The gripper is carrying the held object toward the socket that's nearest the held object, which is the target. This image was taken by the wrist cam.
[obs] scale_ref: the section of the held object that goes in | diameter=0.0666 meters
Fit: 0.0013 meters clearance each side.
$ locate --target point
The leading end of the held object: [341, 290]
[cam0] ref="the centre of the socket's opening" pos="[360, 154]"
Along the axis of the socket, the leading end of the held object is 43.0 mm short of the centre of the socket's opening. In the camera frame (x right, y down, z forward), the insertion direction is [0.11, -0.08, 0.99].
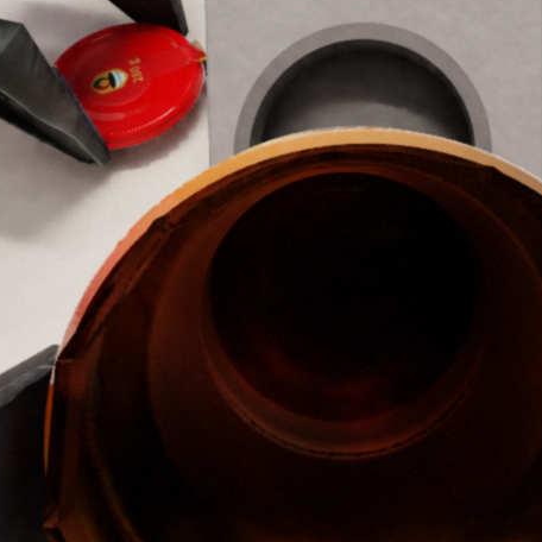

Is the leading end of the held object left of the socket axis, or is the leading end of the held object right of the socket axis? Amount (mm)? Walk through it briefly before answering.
Leading end at [341, 290], socket at [360, 154]
Gap along the axis ≈ 43.0 mm
Pushed straight in, it lands at [355, 277]
Its miss has a component of 4.6 px left
Scale that way ≈ 3.25 px/mm
Offset = 4.6 / 3.25 = 1.4 mm
Final answer: 1.4 mm left

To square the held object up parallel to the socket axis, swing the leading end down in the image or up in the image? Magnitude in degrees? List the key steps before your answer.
Leading end at [341, 290]
50 mm back along its center line: [346, 321]
If it were straight, that would be at [316, 313]
The difference has a component of 8.0 px down in the image
At about 5.03 px/mm, that's 8.0 / 5.03 = 1.6 mm
Its rear end leans asin(1.6 / 50) = 2° that way, so its leading end points up in the image
Final answer: 2° down

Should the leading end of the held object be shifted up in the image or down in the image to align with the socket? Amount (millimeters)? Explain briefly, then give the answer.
Leading end at [341, 290], socket at [360, 154]
Gap along the axis ≈ 43.0 mm
Pushed straight in, it lands at [355, 277]
Its miss has a component of 123.0 px down in the image
Scale that way ≈ 3.27 px/mm
Offset = 123.0 / 3.27 = 37.6 mm
Final answer: 37.6 mm up

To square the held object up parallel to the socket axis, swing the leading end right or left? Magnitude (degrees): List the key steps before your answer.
Leading end at [341, 290]
50 mm back along its center line: [346, 321]
If it were straight, that would be at [316, 313]
The difference has a component of 29.6 px right
At about 5.03 px/mm, that's 29.6 / 5.03 = 5.9 mm
Its rear end leans asin(5.9 / 50) = 7° that way, so its leading end points left
Final answer: 7° right
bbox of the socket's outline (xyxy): [248, 39, 475, 267]
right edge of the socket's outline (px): [475, 153]
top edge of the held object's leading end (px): [341, 168]
